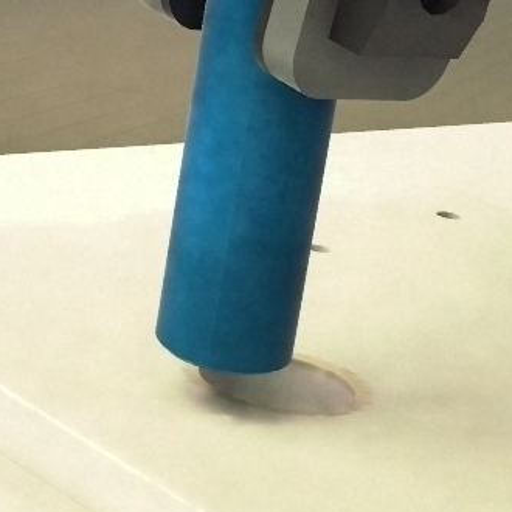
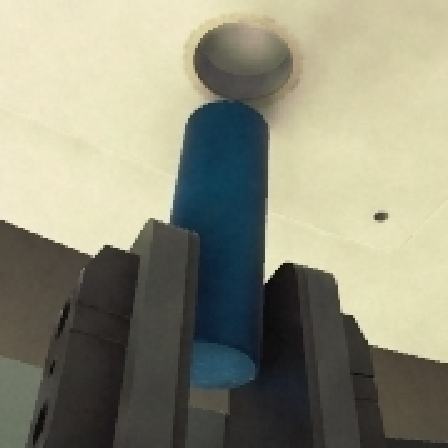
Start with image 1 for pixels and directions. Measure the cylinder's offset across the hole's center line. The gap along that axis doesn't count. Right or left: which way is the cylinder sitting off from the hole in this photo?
left
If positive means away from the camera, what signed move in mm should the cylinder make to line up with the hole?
+10 mm
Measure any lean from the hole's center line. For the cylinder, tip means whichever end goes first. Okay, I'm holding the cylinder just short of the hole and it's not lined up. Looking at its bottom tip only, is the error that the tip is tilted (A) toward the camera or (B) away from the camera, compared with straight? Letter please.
B
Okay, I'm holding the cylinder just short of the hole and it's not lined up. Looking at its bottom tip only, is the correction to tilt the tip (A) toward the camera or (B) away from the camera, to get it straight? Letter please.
A
